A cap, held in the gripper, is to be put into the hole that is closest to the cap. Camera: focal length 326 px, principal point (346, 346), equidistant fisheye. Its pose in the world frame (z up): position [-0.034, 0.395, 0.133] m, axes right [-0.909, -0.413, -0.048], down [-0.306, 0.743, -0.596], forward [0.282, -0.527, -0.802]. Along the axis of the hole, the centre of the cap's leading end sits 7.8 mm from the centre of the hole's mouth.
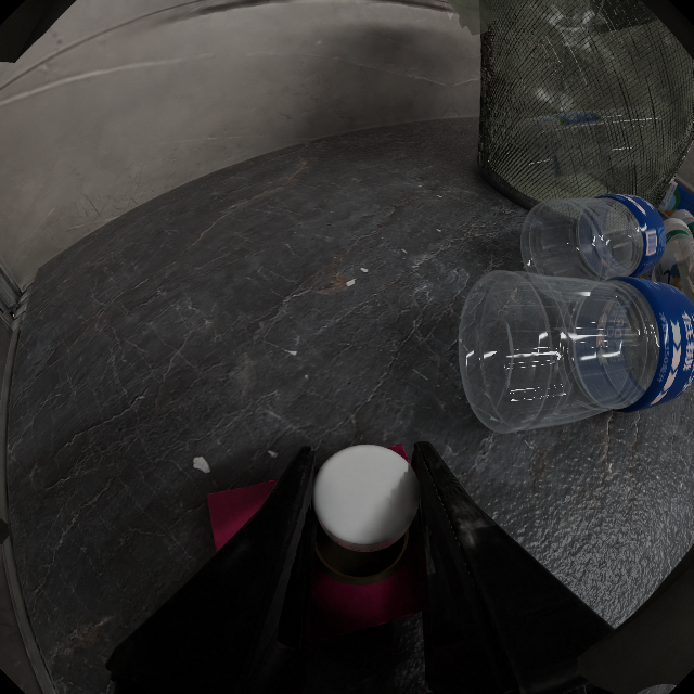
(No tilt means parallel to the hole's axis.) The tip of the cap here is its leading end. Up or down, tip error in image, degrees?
Down 6°

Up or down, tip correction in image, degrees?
Up 6°

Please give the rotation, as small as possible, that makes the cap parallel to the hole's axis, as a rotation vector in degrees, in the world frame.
[-5, -2, 0]
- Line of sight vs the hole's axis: 4°
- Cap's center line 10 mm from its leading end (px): (365, 497)
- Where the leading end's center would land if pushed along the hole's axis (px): (365, 509)
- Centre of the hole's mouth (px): (360, 532)

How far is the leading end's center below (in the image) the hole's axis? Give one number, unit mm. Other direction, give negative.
-8.0

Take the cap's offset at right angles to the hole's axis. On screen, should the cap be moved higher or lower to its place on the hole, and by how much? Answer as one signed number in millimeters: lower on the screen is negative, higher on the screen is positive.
-8.0 mm
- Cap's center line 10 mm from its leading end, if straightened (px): (365, 500)
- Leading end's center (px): (365, 505)
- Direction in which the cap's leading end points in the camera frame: [0.04, 0.67, 0.74]

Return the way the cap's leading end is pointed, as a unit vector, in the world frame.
[-0.04, 0.09, -1.00]

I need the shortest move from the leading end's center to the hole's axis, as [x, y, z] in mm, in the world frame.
[-1.5, 8.1, 0.0]

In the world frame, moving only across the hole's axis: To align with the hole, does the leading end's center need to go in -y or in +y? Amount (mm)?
8.1 mm +y
